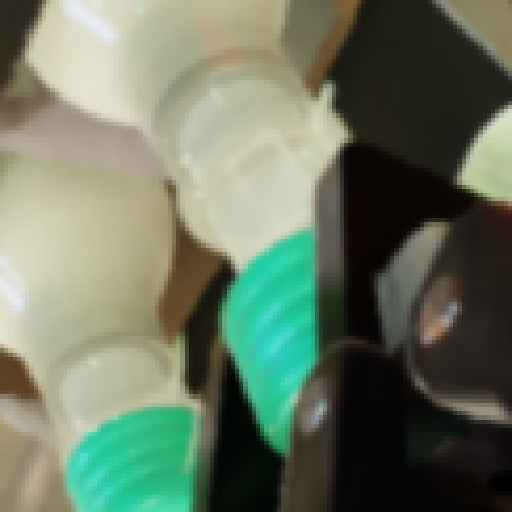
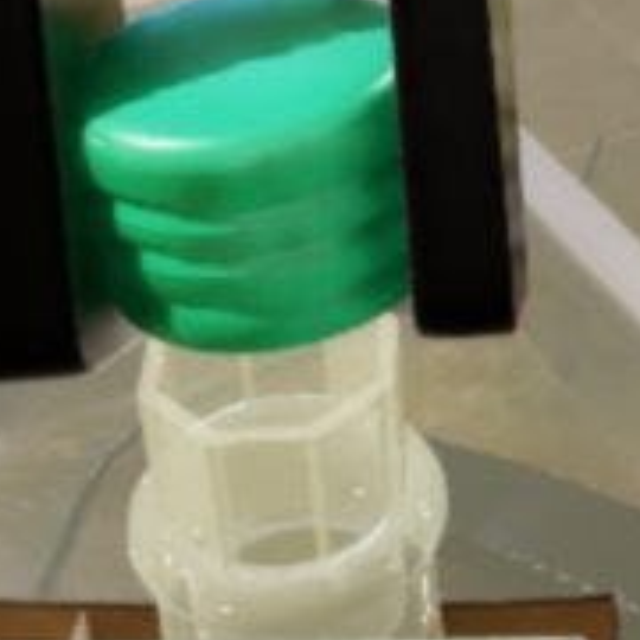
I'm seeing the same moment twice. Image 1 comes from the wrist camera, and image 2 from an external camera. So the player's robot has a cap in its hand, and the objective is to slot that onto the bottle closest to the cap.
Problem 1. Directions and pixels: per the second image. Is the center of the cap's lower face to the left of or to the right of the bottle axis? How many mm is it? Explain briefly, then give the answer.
Leading end at (283, 257), bottle at (270, 355)
Gap along the axis ≈ 6.8 mm
Pushed straight on, it lands at (290, 325)
Its miss has a component of 23.2 px to the right
Scale that way ≈ 13.3 px/mm
Offset = 23.2 / 13.3 = 1.7 mm
Final answer: right, 1.7 mm
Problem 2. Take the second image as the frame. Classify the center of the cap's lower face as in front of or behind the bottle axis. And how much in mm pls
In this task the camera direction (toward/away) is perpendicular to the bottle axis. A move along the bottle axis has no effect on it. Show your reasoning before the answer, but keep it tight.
The second image: leading end at (283, 257), bottle at (270, 355)
The first image: leading end at (322, 288), bottle at (318, 259)
Let g be the gap along the axis, d the offset away from the second image's camera, and s the offset to the right in the second image
s ≈ 1.7 mm
In the second image it looks 7.3 mm out along the axis: 0.77 g + 0.64 d = 7.3
In the first image it looks 3.1 mm out along the axis: 0.78 g - 0.39 d - 0.48 s = 3.1
Solving: g = 6.7 mm, d = 3.4 mm
Final answer: behind, 3.4 mm
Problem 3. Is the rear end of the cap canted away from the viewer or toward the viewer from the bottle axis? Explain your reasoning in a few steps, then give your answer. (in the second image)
Leading end at (283, 257)
10 mm back along its center line: (258, 145)
If it were straight, that would be at (271, 148)
The difference has a component of 5.1 px away from the viewer
At about 7.56 px/mm, that's 5.1 / 7.56 = 0.7 mm
Its rear end leans asin(0.7 / 10) = 4° that way, so its leading end points toward the viewer
Final answer: away
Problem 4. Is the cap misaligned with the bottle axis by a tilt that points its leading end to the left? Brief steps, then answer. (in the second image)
Leading end at (283, 257)
10 mm back along its center line: (258, 145)
If it were straight, that would be at (271, 148)
The difference has a component of 11.8 px to the left
At about 14.03 px/mm, that's 11.8 / 14.03 = 0.8 mm
Its rear end leans asin(0.8 / 10) = 5° that way, so its leading end points to the right
Final answer: no
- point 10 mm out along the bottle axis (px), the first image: (354, 314)
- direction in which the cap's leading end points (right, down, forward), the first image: [-0.37, -0.58, 0.73]
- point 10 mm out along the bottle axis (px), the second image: (258, 252)
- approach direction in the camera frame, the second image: [-0.04, 0.83, 0.56]
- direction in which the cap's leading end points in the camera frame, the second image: [0.06, 0.85, 0.52]
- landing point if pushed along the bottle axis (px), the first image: (299, 251)
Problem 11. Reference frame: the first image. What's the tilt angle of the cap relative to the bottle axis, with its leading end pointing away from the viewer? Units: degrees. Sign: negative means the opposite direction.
-1
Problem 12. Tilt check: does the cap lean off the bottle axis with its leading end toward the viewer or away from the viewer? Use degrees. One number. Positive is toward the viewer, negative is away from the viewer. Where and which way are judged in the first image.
1
